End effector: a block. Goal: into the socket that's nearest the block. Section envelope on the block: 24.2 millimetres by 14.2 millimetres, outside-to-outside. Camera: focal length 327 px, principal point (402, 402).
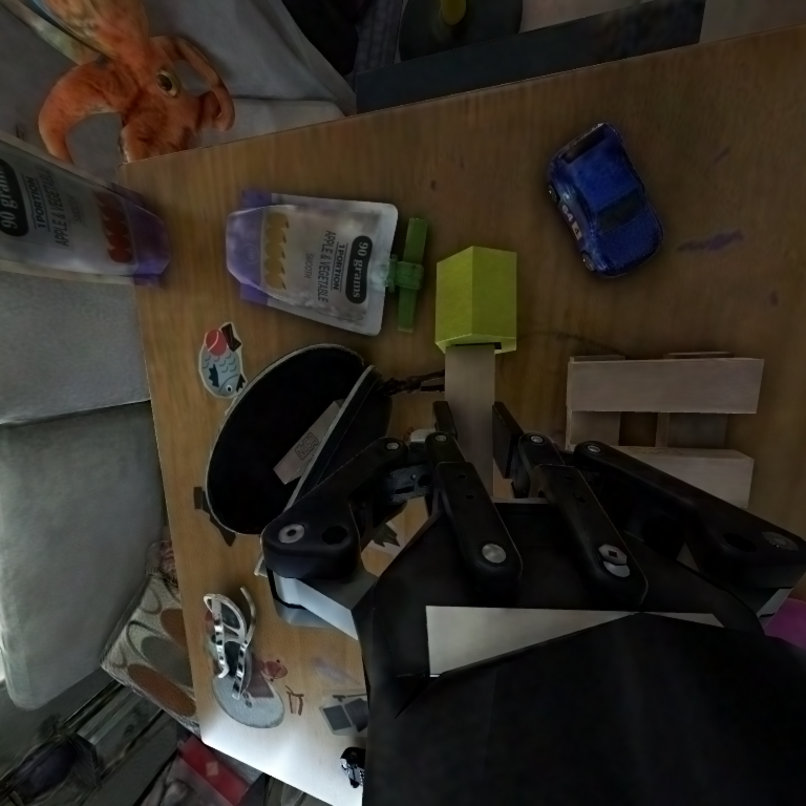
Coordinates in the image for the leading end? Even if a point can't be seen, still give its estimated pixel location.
(470, 348)
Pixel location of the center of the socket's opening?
(476, 347)
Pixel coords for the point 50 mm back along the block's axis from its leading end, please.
(469, 445)
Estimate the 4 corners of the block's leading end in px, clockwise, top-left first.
(445, 346), (494, 344), (494, 350), (449, 352)
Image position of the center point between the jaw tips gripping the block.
(466, 417)
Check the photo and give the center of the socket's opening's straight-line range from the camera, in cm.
17.9 cm
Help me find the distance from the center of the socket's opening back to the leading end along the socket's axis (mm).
1.4 mm
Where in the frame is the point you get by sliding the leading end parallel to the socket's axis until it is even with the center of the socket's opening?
(470, 345)
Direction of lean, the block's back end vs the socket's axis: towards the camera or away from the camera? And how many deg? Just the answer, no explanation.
Away, 1.4 degrees
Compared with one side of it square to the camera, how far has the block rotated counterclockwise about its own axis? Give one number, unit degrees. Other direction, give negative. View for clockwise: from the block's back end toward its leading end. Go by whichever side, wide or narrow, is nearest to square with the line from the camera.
4.6
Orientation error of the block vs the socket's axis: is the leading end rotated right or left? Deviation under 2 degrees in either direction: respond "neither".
neither
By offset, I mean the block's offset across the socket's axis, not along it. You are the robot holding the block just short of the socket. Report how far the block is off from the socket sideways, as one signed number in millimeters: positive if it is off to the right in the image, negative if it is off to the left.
-3.0 mm
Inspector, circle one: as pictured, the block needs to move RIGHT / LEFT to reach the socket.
Right
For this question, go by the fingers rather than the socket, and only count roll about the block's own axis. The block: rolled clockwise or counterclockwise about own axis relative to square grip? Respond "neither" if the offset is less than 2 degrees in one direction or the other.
Counterclockwise
